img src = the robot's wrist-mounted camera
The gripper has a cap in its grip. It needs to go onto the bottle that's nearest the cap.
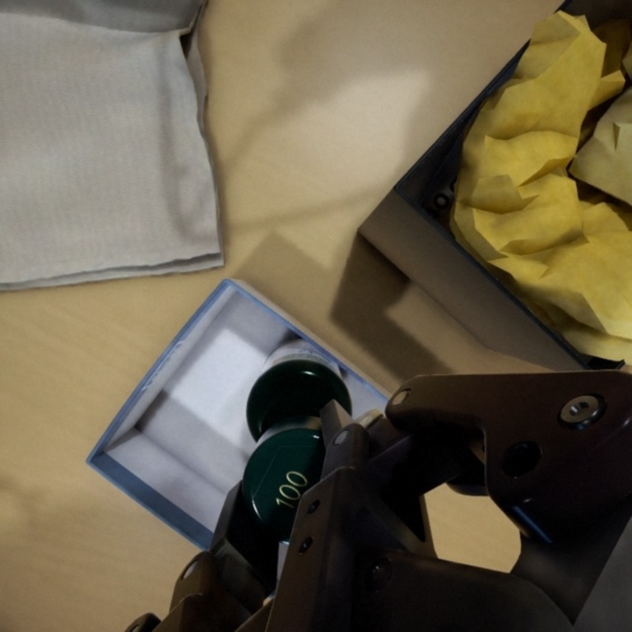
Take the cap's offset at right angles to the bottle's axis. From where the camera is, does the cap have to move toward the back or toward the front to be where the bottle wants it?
front

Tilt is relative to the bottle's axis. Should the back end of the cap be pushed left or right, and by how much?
Right, 3°

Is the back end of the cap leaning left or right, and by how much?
Left, 3°

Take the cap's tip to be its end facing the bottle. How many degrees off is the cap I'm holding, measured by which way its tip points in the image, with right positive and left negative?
3°

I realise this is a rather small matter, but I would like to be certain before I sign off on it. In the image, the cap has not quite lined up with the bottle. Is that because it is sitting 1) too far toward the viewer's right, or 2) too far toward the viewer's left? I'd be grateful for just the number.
1

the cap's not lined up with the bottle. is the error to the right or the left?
to the right
